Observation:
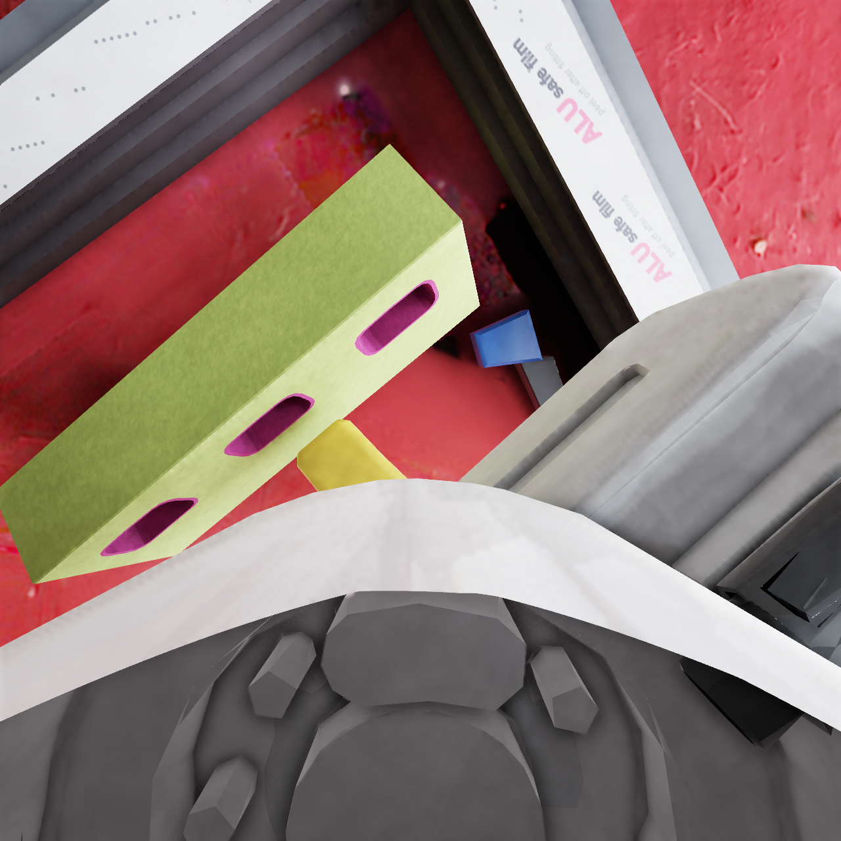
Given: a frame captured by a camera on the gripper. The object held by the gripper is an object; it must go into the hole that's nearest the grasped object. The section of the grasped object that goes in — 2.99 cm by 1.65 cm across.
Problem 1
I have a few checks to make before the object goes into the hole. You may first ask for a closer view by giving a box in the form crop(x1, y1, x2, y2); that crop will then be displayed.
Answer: crop(160, 310, 370, 520)
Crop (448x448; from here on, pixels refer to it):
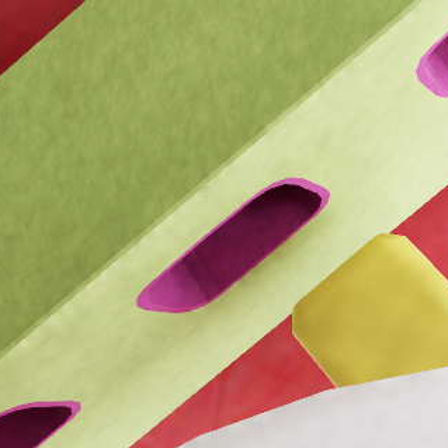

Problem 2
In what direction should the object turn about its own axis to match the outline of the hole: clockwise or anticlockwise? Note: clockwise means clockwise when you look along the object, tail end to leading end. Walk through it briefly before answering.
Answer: Across its leading end, its midline runs from (290, 315) to (390, 231)
Matched to the hole, that would run from (294, 316) to (387, 229)
So it's rolled about 13° clockwise
Final answer: anticlockwise

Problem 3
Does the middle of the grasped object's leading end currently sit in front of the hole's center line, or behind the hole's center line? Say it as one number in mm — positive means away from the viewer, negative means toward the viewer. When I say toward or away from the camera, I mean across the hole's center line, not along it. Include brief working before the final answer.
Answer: Leading end at (340, 272), hole at (236, 247)
Gap along the axis ≈ 12.1 mm
Pushed straight in, it lands at (306, 224)
Its miss has a component of 16.8 px away from the viewer
Scale that way ≈ 2.24 px/mm
Offset = 16.8 / 2.24 = 7.5 mm
Final answer: 7.5

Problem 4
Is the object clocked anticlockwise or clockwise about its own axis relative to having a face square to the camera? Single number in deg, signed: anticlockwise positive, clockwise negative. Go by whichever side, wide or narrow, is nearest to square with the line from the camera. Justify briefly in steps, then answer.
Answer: Across its leading end, its midline runs from (290, 315) to (390, 231)
Square to the camera, that would run from (289, 315) to (390, 231)
So it's rolled about 2° anticlockwise
Final answer: 2

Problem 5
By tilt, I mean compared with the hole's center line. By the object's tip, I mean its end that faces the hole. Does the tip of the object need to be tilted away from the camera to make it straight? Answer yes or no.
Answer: yes

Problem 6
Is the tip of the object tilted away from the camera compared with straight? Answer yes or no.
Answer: no

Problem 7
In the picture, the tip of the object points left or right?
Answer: left
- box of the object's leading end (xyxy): [287, 228, 391, 316]
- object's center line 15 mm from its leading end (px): (392, 332)
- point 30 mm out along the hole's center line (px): (324, 381)
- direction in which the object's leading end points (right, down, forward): [-0.67, -0.73, 0.11]
